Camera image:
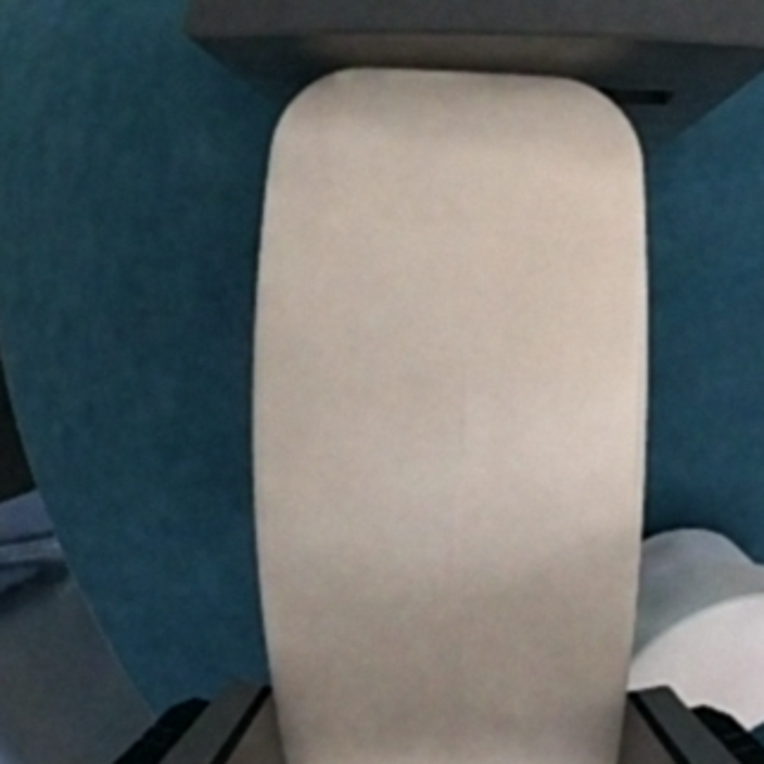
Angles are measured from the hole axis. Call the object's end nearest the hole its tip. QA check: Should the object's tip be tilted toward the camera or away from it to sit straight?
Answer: The tip should be tilted 4° toward the camera.
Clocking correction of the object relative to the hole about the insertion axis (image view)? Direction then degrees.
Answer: CCW 5 deg
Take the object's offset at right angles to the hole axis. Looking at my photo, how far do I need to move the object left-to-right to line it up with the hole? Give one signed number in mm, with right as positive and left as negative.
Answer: +7 mm
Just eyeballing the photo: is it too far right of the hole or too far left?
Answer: It's too far left.
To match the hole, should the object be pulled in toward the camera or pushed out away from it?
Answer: Pushed out
